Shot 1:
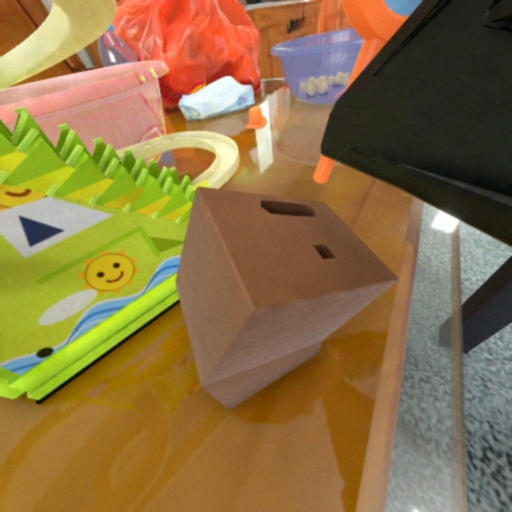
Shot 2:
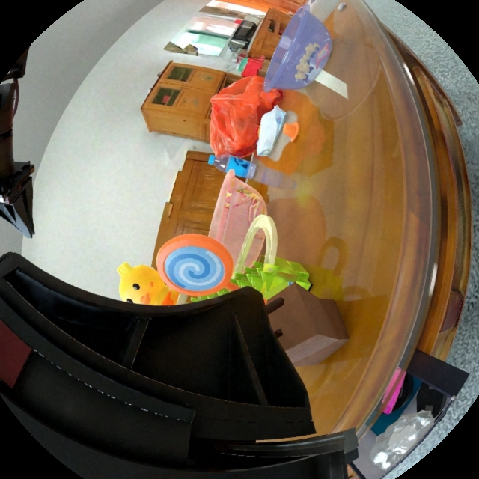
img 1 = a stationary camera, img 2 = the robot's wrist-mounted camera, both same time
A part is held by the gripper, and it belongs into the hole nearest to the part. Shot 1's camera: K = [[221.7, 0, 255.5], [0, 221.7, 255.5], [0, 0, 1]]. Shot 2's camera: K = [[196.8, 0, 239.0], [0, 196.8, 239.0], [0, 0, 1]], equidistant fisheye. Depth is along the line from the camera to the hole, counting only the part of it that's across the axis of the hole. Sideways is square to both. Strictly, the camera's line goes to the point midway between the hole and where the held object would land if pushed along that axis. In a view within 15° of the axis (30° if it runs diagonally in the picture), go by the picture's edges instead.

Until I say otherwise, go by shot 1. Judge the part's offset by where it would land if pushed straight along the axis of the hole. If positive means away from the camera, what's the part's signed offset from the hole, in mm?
+2 mm

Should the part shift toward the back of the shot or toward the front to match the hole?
Toward the front

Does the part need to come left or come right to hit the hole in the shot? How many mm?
Left, 4 mm

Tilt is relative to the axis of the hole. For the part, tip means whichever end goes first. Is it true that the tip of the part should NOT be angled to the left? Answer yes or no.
no

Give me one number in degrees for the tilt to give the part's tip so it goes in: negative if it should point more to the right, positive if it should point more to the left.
+10°

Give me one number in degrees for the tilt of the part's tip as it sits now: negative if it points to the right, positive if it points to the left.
-10°
